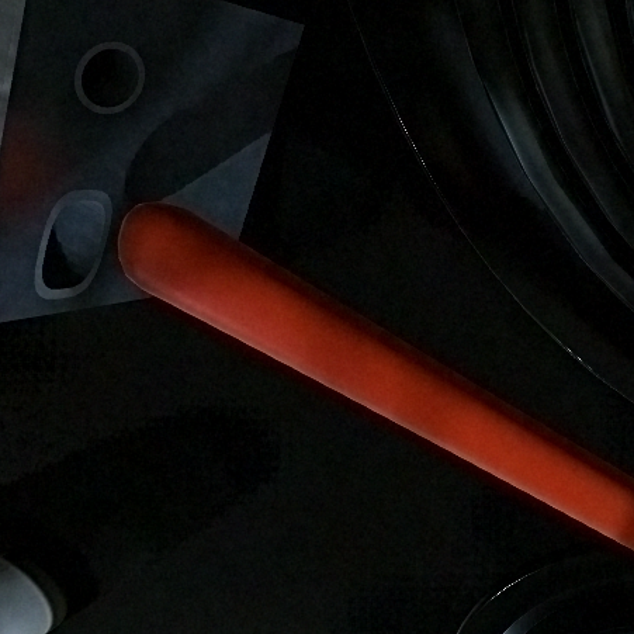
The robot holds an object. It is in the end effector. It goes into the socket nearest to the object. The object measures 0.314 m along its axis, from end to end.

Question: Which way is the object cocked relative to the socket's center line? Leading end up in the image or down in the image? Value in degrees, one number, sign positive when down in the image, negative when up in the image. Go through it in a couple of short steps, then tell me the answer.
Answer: Leading end at (130, 230)
50 mm back along its center line: (411, 388)
If it were straight, that would be at (414, 386)
The difference has a component of 3.3 px down in the image
At about 5.12 px/mm, that's 3.3 / 5.12 = 0.6 mm
Its tail end leans asin(0.6 / 50) = 1° that way, so its leading end points up in the image
Final answer: -1
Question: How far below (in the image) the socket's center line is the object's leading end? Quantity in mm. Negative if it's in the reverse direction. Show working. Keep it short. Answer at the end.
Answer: Leading end at (130, 230), socket at (74, 245)
Gap along the axis ≈ 6.7 mm
Pushed straight in, it lands at (87, 206)
Its miss has a component of 41.5 px up in the image
Scale that way ≈ 5.83 px/mm
Offset = 41.5 / 5.83 = 7.1 mm
Final answer: -7.1
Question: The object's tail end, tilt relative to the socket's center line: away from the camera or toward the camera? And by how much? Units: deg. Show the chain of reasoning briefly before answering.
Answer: If it were straight, the object would be seen about 59° from end-on
It's seen about 58° from end-on
Its tail end leans 59 - 58 = 1° toward the camera, so its leading end points away from the camera
Final answer: 1° toward
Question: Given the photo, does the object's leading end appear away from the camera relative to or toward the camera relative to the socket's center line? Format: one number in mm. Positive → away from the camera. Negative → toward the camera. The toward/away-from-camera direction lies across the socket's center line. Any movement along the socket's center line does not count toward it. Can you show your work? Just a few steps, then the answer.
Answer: Leading end at (130, 230), socket at (74, 245)
Gap along the axis ≈ 6.7 mm
Pushed straight in, it lands at (87, 206)
Its miss has a component of 14.4 px toward the camera
Scale that way ≈ 4.71 px/mm
Offset = 14.4 / 4.71 = 3.1 mm
Final answer: -3.1
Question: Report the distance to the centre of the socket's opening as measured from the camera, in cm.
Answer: 19.8 cm
